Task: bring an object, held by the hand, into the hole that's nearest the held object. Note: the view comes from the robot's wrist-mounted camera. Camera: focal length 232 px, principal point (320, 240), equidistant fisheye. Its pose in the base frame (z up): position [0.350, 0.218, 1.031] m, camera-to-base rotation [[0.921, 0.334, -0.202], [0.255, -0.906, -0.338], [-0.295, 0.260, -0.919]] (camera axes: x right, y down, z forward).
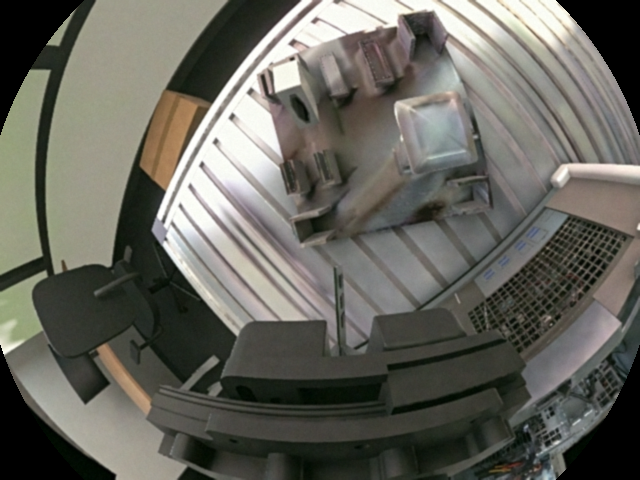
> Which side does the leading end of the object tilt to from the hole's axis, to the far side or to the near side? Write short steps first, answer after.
If it were straight, the object would be seen about 91° from end-on
It's seen about 94° from end-on
Its back end leans 94 - 91 = 3° to the far side, so its leading end points to the near side
Answer: Near side
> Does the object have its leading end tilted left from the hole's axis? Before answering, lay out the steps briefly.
Leading end at (338, 265)
50 mm back along its center line: (342, 334)
If it were straight, that would be at (348, 334)
The difference has a component of 6.7 px left
At about 1.4 px/mm, that's 6.7 / 1.4 = 4.8 mm
Its back end leans asin(4.8 / 50) = 6° that way, so its leading end points right
Answer: No
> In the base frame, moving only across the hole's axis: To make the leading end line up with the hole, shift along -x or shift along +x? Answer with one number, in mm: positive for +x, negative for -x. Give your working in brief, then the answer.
Move right ≈ -8.7 mm, along [0.86, 0.41, -0.30]
Move to the far side ≈ 0.1 mm, along [-0.12, -0.41, -0.90]
x: -8.7 × 0.86 + 0.1 × -0.12 = -7.5 mm
Answer: -7.5
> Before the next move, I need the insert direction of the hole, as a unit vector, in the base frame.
[-0.49, 0.81, -0.31]
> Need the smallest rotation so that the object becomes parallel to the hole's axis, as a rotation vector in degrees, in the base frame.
[-2, 1, 6]
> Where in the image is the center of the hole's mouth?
(300, 110)
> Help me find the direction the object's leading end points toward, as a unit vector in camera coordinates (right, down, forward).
[-0.06, -1.00, 0.05]
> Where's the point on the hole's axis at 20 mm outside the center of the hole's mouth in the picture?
(303, 128)
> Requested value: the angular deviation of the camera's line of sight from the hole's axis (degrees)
51
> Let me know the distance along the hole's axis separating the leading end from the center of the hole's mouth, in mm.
131.0
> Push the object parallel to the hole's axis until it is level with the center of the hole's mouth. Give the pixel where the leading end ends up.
(311, 108)
